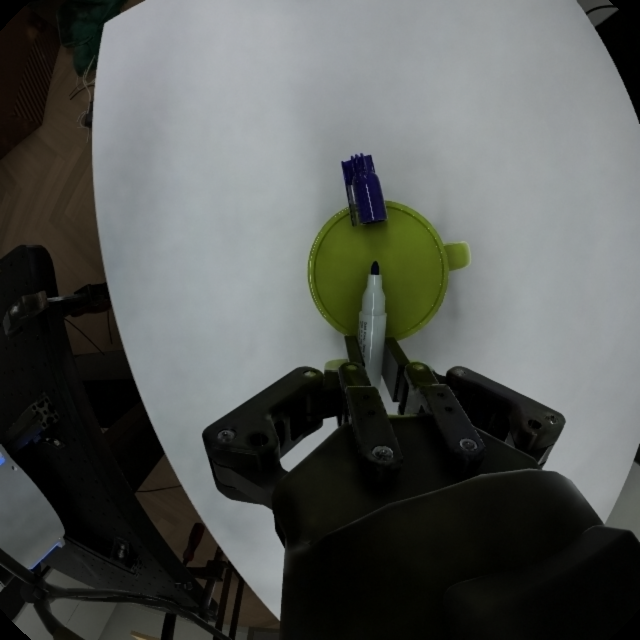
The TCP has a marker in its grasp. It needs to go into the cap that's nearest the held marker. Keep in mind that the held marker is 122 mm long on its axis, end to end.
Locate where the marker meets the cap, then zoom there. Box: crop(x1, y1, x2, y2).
crop(290, 180, 430, 320)
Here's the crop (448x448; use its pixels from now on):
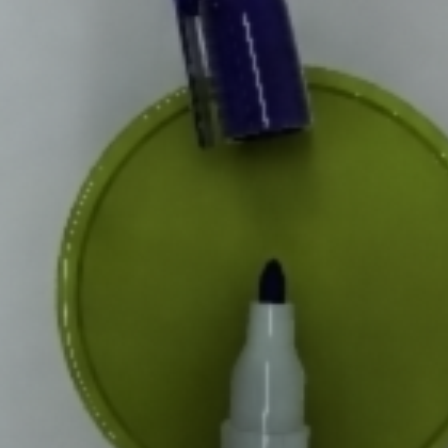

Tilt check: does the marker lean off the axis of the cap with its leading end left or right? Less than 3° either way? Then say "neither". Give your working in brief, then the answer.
Leading end at (273, 258)
30 mm back along its center line: (265, 433)
If it were straight, that would be at (301, 431)
The difference has a component of 35.7 px left
At about 5.78 px/mm, that's 35.7 / 5.78 = 6.2 mm
Its rear end leans asin(6.2 / 30) = 12° that way, so its leading end points right
Answer: right

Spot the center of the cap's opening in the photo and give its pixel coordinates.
(268, 134)

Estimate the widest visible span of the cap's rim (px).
78

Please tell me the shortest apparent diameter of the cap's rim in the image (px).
8

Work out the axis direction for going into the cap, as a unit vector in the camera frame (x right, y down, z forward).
[-0.19, -0.96, -0.19]

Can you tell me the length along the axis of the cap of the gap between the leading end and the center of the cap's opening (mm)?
20.9

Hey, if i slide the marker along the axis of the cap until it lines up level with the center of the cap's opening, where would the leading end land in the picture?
(251, 136)

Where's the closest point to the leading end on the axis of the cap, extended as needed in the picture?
(291, 255)
